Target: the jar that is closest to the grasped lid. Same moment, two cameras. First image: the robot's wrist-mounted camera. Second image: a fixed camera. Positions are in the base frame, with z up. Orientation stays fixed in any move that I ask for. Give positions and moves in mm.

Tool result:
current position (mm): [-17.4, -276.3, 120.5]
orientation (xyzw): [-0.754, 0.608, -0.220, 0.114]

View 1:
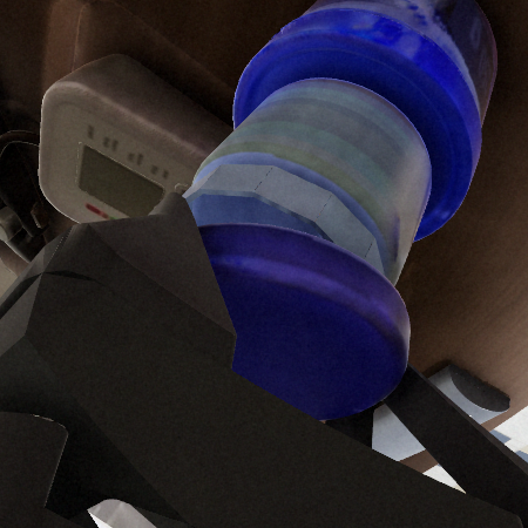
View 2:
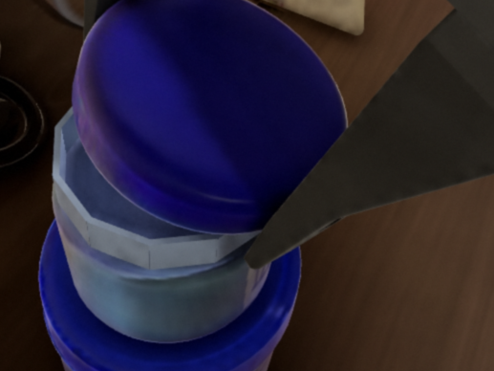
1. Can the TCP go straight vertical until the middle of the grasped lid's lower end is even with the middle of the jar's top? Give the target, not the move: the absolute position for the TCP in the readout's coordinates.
[-17.4, -276.3, 112.1]
